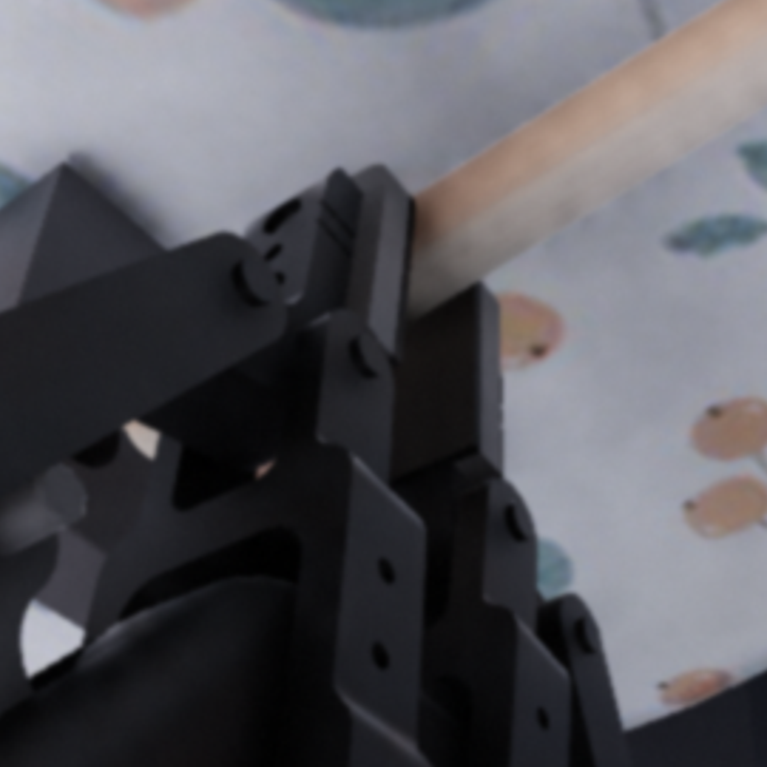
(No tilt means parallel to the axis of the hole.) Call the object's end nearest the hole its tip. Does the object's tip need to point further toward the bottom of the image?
No
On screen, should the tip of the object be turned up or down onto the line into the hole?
up
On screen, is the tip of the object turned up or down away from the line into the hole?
down
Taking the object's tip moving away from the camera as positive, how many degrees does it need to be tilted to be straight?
6.4°
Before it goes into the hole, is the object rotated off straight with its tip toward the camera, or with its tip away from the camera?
It's rotated with its tip toward the camera.
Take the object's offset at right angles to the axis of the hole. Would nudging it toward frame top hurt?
No
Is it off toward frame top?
No
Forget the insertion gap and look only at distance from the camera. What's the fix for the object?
Move it away from the camera.
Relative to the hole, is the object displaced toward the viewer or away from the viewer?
Toward the viewer
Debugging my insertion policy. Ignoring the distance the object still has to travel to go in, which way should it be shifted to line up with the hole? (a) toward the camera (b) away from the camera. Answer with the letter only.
b
